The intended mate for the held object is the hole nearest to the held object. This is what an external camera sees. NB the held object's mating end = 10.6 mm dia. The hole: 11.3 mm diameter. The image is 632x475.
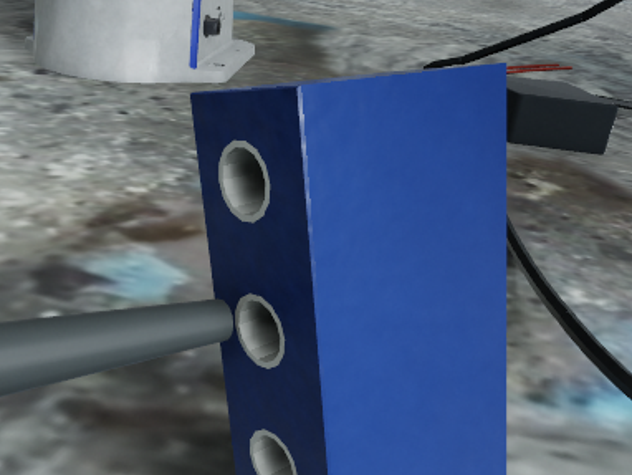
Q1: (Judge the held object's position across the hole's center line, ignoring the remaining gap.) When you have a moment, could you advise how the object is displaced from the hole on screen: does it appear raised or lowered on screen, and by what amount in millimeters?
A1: Raised, 4.1 mm
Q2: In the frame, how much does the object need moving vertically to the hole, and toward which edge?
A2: 4.1 mm, toward the bottom edge
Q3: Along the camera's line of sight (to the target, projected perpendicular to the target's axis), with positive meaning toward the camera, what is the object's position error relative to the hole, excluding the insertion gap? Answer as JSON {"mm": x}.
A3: {"mm": -5.3}
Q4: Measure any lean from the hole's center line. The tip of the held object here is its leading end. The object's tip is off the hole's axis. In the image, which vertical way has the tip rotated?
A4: Down
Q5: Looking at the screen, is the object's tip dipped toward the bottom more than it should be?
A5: Yes
